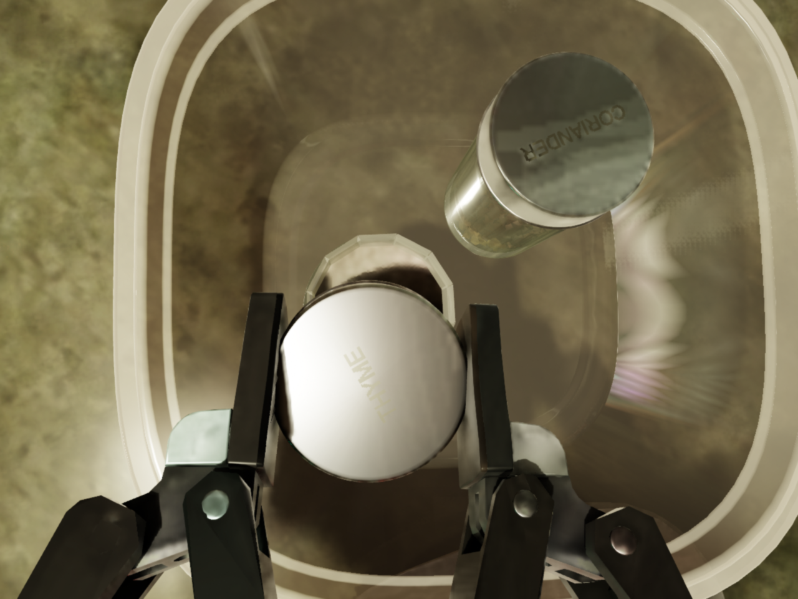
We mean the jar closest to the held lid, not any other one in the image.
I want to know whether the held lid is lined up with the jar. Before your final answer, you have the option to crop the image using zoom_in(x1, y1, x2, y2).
zoom_in(110, 159, 550, 599)
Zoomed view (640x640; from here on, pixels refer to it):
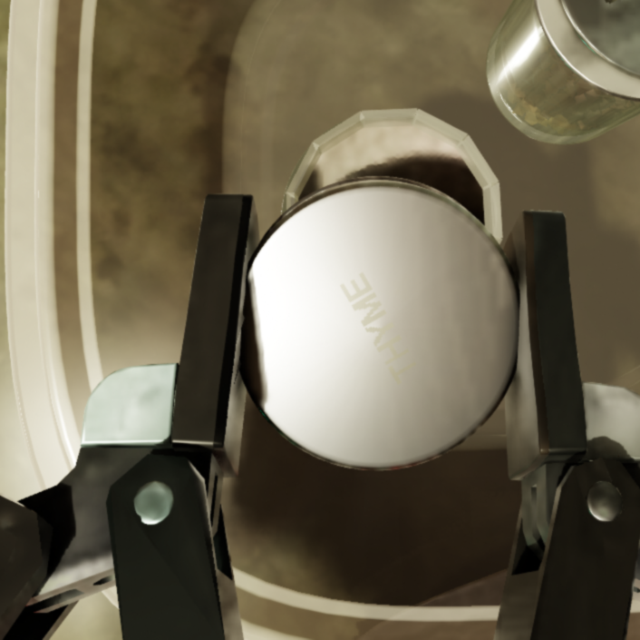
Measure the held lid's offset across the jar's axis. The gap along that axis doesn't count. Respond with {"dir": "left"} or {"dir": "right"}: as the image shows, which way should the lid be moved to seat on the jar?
{"dir": "right"}
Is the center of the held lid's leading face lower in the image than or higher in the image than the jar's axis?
Lower
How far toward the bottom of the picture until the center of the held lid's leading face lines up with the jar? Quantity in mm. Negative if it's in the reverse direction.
-16.1
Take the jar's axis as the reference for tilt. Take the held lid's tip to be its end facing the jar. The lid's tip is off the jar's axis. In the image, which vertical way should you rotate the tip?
Down
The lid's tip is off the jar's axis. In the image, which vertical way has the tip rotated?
Up
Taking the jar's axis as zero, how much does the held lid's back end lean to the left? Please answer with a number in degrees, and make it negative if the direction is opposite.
0
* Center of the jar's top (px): [394, 216]
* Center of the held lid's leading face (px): [377, 311]
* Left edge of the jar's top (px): [283, 215]
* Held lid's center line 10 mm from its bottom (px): [379, 323]
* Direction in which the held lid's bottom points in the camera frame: [-0.08, -0.05, 1.00]
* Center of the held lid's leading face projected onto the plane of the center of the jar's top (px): [376, 310]
